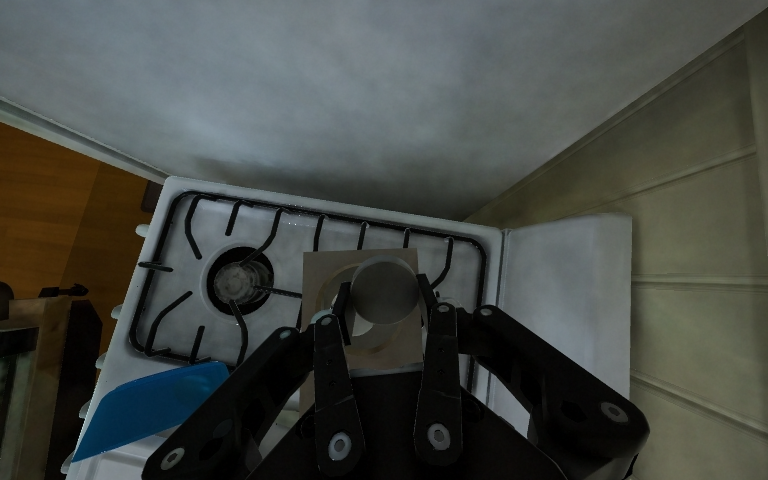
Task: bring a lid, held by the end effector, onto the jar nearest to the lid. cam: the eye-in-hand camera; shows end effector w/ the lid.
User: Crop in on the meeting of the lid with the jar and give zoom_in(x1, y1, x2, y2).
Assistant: zoom_in(280, 170, 480, 370)
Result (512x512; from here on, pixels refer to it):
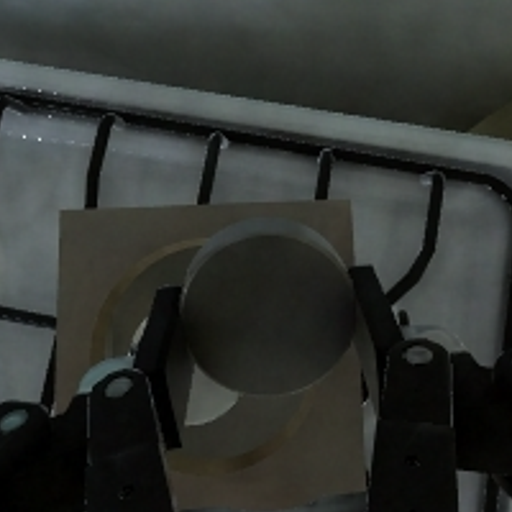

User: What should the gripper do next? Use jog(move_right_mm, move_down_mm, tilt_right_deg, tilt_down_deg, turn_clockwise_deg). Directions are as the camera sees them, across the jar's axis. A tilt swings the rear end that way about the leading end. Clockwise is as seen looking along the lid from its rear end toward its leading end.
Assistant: jog(-25.7, 22.4, -3, -20, 0)

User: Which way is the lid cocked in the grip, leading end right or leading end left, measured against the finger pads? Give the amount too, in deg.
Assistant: Left, 1 deg

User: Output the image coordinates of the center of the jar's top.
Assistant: (188, 361)

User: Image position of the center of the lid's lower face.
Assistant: (266, 296)

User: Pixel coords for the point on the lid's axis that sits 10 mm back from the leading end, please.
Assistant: (268, 312)

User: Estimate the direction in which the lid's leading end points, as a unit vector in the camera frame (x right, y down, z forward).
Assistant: [-0.03, -0.20, 0.98]

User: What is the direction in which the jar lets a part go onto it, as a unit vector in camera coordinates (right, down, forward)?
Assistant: [0.02, 0.15, 0.99]

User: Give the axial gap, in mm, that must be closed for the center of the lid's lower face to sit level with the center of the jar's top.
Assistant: Hard to tell when looking along the axis: probably 26 to 47 mm. A side view would help.

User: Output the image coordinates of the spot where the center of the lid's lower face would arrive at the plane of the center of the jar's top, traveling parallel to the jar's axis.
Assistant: (268, 290)
